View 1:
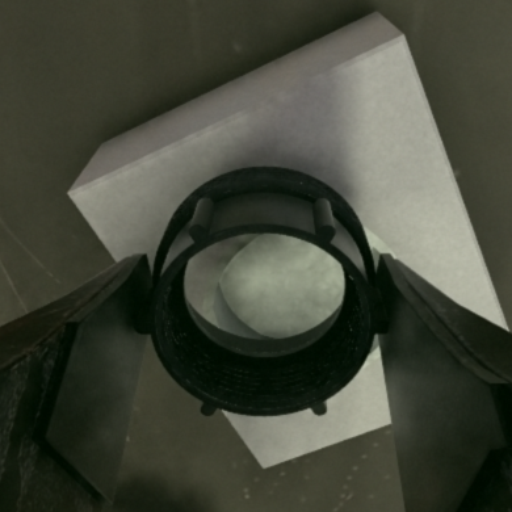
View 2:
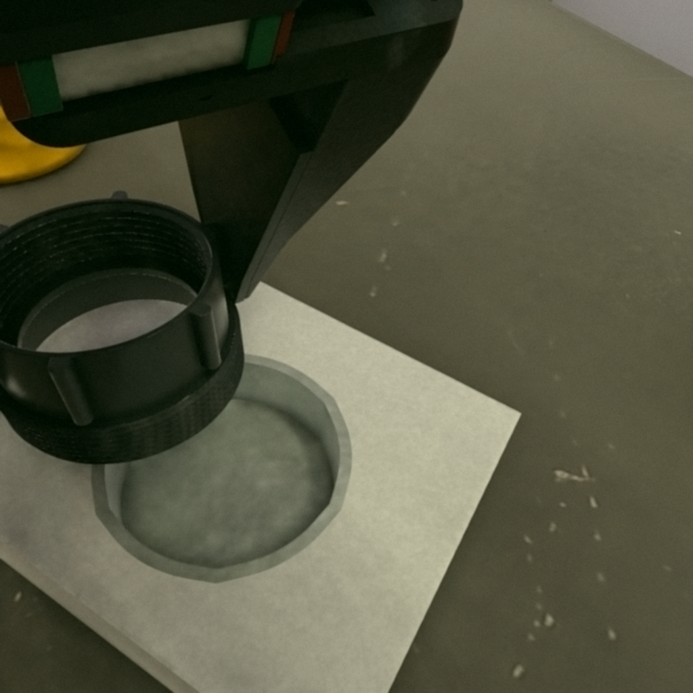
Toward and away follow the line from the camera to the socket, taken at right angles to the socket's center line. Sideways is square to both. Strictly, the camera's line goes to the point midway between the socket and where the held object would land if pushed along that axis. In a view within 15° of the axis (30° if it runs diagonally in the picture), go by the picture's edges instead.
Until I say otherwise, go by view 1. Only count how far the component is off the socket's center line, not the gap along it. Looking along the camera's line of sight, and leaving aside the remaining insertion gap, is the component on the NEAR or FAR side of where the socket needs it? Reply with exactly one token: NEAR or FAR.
NEAR

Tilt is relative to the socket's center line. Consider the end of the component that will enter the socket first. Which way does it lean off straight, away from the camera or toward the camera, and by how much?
Away from the camera, 4°

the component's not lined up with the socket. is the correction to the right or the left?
to the right

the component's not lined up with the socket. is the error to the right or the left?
to the left

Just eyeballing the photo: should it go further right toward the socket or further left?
It should go further right.
